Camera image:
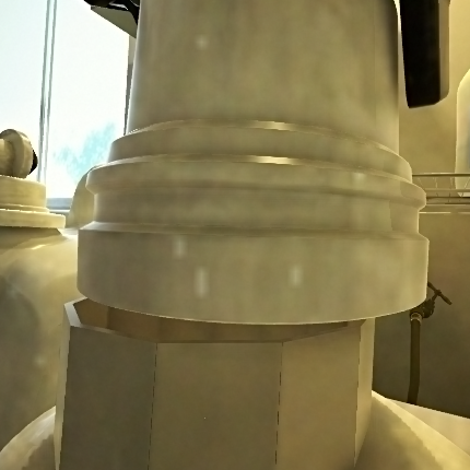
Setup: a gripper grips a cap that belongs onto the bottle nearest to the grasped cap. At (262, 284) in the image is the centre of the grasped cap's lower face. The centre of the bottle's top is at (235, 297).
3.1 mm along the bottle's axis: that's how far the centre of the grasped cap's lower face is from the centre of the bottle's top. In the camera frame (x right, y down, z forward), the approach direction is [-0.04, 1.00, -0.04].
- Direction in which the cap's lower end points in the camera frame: [-0.05, 1.00, -0.03]
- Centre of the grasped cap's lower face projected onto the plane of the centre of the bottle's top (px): (261, 297)
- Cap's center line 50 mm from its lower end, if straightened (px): (272, 81)
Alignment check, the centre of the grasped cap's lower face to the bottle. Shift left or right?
Left
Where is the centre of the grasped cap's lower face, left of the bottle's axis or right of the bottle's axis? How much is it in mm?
Right, 6 mm
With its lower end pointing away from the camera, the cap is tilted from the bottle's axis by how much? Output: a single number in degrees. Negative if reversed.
1
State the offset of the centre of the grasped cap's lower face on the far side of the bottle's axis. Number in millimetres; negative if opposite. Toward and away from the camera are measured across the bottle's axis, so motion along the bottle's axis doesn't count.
1
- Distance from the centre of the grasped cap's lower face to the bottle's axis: 6 mm
